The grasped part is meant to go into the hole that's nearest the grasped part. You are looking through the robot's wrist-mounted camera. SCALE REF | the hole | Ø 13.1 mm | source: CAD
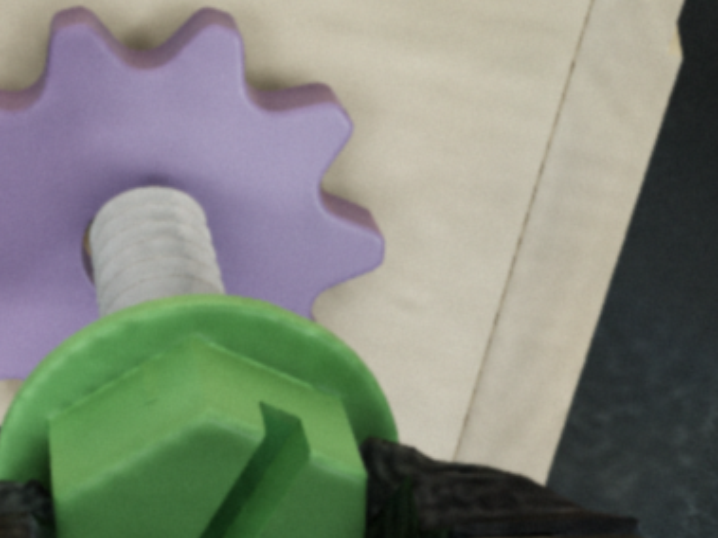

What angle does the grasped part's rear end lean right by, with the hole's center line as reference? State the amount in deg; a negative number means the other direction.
1
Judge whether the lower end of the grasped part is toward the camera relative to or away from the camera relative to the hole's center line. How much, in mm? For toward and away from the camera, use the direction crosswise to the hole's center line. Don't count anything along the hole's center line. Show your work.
Leading end at x=153, y=226, hole at x=141, y=251
Gap along the axis ≈ 4.1 mm
Pushed straight in, it lands at x=151, y=214
Its miss has a component of 35.6 px toward the camera
Scale that way ≈ 8.49 px/mm
Offset = 35.6 / 8.49 = 4.2 mm
Answer: Toward, 4.2 mm
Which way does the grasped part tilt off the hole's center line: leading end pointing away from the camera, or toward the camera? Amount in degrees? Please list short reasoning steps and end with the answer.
If it were straight, the grasped part would be seen about 20° from end-on
It's seen about 27° from end-on
Its rear end leans 27 - 20 = 7° away from the camera, so its leading end points toward the camera
Answer: Toward, 7°
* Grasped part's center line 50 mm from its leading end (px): x=207, y=493
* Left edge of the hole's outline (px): x=82, y=259
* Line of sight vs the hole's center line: 21°
